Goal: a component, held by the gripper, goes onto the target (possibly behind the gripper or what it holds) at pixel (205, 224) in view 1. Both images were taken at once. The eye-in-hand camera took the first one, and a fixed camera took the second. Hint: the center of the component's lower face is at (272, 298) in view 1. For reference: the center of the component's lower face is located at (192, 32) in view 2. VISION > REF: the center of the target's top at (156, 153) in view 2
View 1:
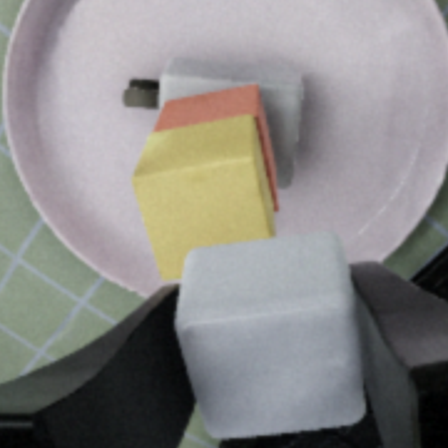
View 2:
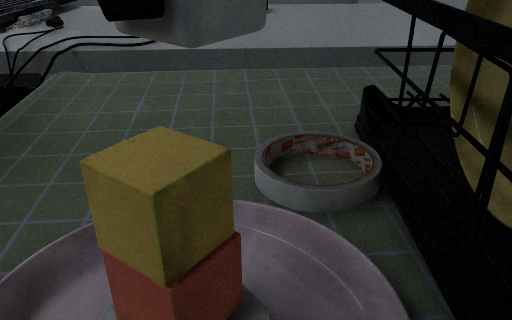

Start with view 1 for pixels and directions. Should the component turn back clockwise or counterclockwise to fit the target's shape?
counterclockwise
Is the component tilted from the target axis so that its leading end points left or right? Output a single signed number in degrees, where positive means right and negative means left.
0
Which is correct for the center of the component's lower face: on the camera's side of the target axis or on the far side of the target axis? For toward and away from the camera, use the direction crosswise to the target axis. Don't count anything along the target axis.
camera's side
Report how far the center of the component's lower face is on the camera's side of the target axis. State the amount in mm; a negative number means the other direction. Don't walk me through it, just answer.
1
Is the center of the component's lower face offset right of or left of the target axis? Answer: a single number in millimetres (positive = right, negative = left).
17
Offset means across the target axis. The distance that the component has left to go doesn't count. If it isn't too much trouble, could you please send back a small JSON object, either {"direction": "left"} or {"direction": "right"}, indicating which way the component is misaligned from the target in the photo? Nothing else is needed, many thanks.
{"direction": "right"}
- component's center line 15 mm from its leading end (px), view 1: (274, 341)
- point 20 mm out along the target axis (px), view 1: (199, 263)
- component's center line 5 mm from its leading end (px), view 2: (191, 15)
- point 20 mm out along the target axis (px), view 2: (149, 93)
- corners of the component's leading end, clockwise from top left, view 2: (114, 34), (192, 18), (268, 31), (191, 52)
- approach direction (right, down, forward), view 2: [0.01, 0.88, 0.47]
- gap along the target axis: 35 mm
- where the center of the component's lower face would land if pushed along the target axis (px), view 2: (200, 137)
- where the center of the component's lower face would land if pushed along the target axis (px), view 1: (268, 222)
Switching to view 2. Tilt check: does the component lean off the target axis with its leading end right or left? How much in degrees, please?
0°
